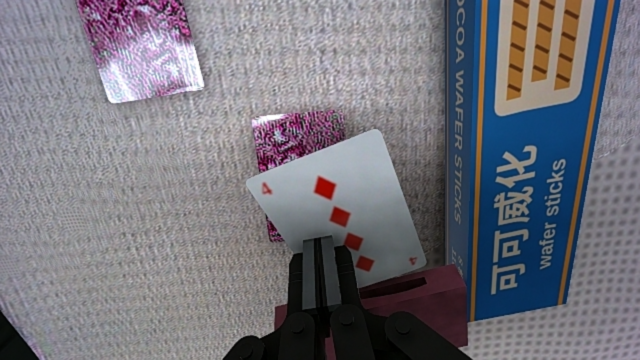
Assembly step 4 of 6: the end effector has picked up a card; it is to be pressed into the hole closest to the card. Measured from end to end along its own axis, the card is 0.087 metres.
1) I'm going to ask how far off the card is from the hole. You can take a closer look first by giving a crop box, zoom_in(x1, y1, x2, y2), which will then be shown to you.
zoom_in(160, 70, 450, 360)
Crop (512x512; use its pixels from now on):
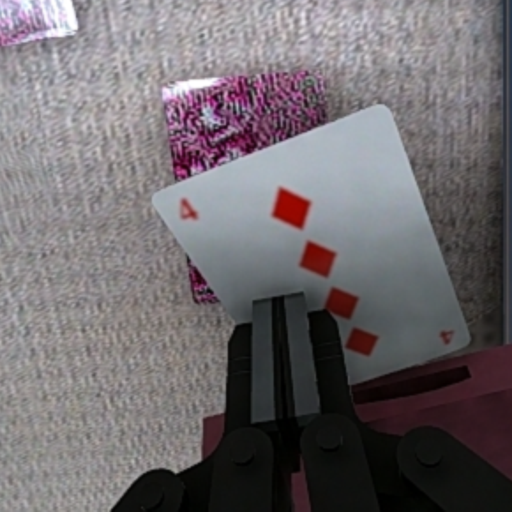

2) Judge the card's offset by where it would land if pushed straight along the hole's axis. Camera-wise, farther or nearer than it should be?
Farther

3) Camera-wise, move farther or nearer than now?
Nearer

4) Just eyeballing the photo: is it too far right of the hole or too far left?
It's too far right.

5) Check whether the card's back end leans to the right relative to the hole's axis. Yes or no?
no

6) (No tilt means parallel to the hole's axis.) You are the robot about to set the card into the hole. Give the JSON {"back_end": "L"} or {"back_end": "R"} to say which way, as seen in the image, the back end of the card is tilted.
{"back_end": "L"}

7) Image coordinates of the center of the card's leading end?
(380, 375)

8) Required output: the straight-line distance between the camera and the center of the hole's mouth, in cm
19.0 cm

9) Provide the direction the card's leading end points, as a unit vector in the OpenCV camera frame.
[0.39, 0.73, 0.56]

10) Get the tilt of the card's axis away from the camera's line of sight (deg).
37

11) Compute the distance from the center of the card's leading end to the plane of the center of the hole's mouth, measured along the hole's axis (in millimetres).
5.3

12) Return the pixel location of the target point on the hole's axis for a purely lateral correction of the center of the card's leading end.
(365, 386)

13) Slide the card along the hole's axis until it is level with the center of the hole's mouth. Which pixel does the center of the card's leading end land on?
(383, 385)
